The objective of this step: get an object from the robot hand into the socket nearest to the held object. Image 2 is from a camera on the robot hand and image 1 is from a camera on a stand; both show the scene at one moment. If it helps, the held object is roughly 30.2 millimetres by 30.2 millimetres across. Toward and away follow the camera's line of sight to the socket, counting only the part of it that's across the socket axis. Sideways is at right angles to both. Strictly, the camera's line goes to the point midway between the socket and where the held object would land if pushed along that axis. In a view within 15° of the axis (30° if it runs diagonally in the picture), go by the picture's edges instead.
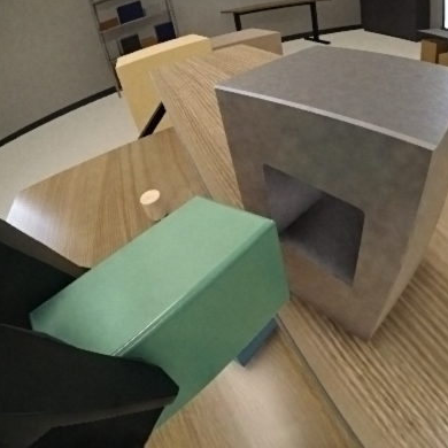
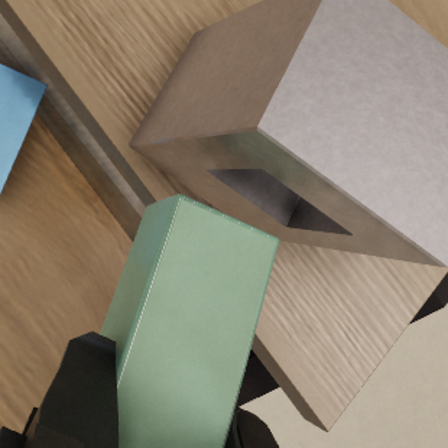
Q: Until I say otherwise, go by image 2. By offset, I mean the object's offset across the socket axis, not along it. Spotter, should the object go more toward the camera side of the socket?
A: No

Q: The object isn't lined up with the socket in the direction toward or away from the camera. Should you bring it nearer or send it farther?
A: Farther

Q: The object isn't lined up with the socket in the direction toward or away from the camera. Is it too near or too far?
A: Too near

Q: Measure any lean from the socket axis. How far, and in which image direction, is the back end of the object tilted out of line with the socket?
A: 9.5° to the right

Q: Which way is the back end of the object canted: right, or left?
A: It's canted right.

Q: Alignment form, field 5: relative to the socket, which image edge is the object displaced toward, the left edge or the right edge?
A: Left edge
